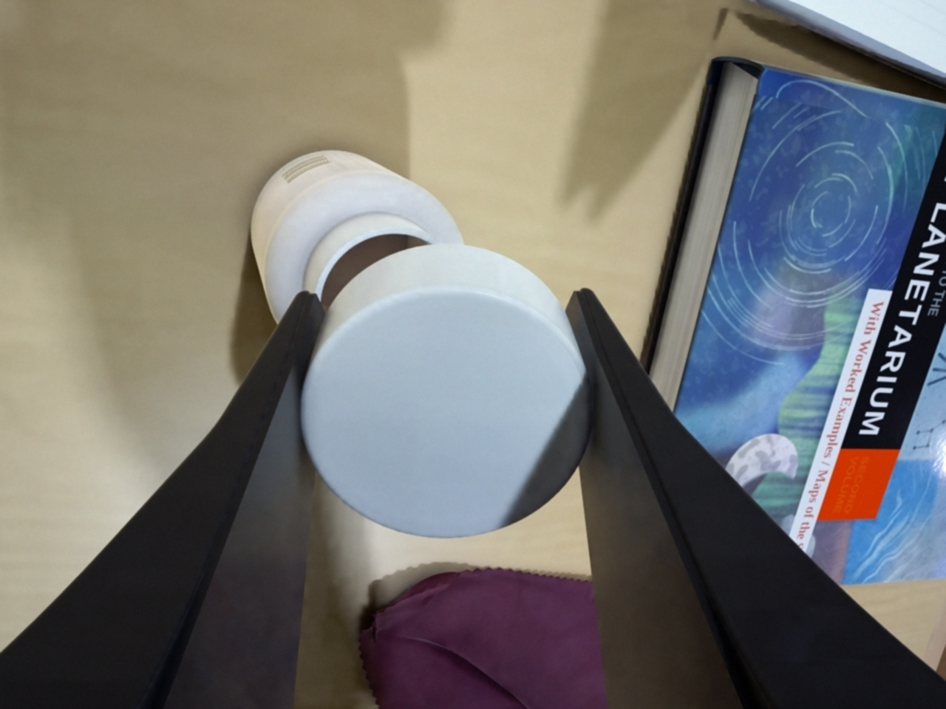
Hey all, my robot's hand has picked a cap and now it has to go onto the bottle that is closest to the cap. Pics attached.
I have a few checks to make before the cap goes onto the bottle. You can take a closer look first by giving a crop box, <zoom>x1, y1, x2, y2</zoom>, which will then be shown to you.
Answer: <zoom>180, 110, 660, 590</zoom>
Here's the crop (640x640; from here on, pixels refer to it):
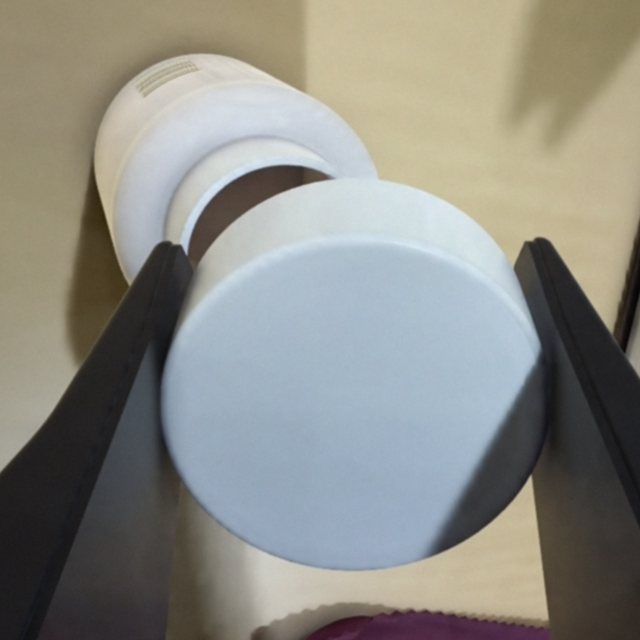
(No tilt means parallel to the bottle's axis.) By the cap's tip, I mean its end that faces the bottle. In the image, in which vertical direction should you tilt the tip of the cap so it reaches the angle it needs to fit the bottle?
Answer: Down
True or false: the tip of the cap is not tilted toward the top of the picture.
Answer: False
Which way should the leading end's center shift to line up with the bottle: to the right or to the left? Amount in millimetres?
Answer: left, 0.5 mm
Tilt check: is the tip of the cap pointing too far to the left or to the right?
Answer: right
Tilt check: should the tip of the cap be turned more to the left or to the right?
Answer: left
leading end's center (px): (355,344)
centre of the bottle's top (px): (283,260)
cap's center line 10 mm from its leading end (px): (356,382)
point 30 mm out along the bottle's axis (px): (331,319)
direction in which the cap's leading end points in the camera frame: [-0.04, -0.44, 0.90]
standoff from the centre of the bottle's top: 39.7 mm
